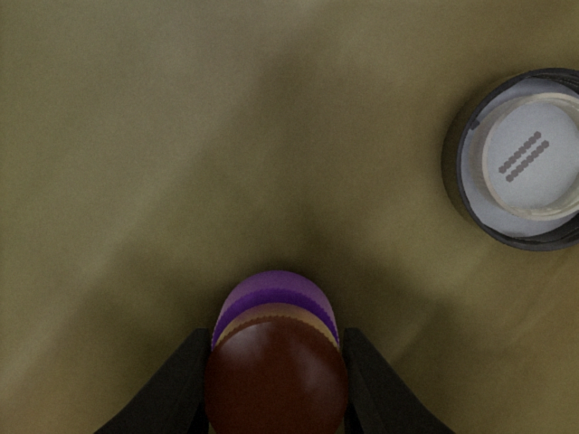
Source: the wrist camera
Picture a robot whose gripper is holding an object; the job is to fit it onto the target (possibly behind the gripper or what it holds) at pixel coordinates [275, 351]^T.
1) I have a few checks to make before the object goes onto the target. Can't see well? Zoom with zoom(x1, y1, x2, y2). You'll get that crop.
zoom(120, 164, 390, 434)
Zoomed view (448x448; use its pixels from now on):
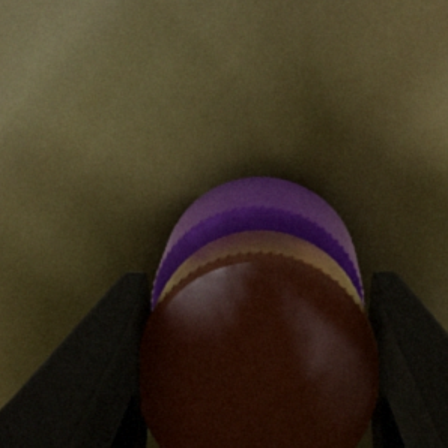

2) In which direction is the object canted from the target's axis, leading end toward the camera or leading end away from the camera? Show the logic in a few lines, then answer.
If it were straight, the object would be seen about 26° from end-on
It's seen about 16° from end-on
Its tail end leans 26 - 16 = 10° toward the camera, so its leading end points away from the camera
So: Away

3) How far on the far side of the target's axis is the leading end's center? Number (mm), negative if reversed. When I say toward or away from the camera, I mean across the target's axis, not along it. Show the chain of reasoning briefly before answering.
Leading end at [259, 336], target at [257, 310]
Gap along the axis ≈ 7.5 mm
Pushed straight on, it lands at [261, 313]
Its miss has a component of 2.5 px away from the camera
Scale that way ≈ 6.44 px/mm
Offset = 2.5 / 6.44 = 0.4 mm
So: 0.4

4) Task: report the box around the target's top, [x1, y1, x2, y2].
[151, 208, 363, 408]

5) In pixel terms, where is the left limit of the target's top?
[150, 304]

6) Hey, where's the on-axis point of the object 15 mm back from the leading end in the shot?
[258, 371]

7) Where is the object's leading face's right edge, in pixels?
[366, 343]

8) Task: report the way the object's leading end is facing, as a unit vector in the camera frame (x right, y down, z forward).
[-0.01, 0.01, 1.00]
